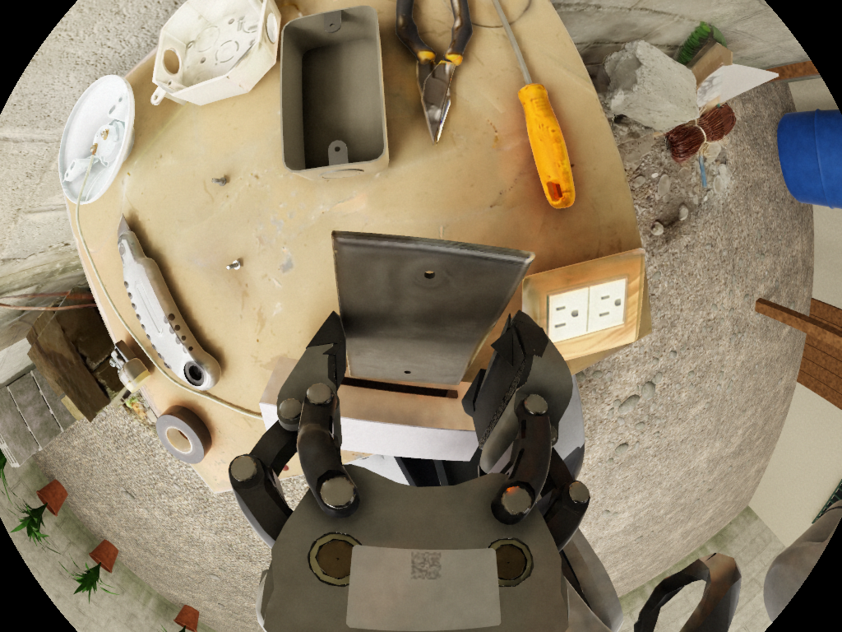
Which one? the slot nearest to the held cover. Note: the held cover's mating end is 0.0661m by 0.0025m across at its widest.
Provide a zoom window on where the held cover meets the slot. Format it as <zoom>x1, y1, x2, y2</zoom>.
<zoom>250, 100, 600, 450</zoom>
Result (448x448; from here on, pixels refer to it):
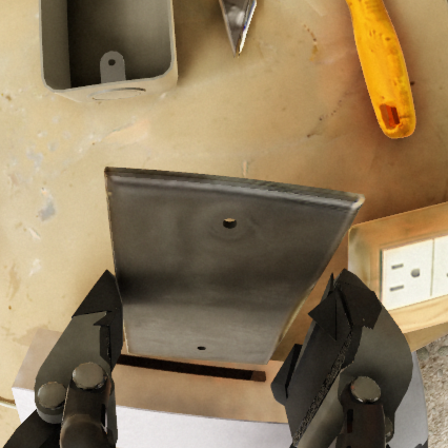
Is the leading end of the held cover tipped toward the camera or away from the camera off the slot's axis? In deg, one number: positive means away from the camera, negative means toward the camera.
22
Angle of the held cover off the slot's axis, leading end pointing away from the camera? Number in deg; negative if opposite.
22
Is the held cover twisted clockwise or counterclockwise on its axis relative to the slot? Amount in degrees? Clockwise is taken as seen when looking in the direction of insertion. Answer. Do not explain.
Counterclockwise, 1°
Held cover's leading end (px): (197, 358)
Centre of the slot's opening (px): (183, 367)
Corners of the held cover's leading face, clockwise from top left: (128, 348), (266, 361), (266, 366), (127, 353)
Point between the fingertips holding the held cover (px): (210, 297)
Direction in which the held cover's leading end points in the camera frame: [-0.14, 0.56, 0.82]
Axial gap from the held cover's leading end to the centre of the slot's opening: 8.6 mm
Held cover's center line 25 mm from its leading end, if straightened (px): (206, 317)
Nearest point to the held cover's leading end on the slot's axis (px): (185, 355)
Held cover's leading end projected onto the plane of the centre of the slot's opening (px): (195, 370)
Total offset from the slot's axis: 6.0 mm
